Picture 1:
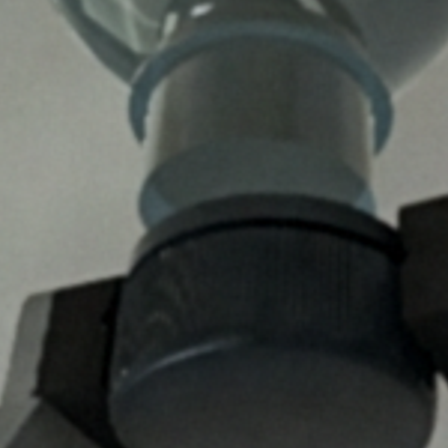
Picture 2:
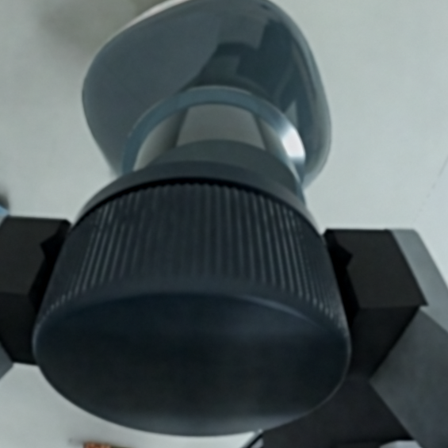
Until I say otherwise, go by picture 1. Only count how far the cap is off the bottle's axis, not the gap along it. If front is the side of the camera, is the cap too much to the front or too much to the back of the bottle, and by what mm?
Too much to the front, 1.5 mm.
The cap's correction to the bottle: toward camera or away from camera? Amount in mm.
Away from camera, 1.5 mm.
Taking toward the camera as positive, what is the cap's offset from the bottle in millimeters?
1.5 mm
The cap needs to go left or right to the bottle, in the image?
Left
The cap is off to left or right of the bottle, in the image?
Right
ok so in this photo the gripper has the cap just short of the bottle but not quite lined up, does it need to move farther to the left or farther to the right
farther to the left
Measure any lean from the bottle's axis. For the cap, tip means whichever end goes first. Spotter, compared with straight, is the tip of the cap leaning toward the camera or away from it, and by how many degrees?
Away from the camera, 2°
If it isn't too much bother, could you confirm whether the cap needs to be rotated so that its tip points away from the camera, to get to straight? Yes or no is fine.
No
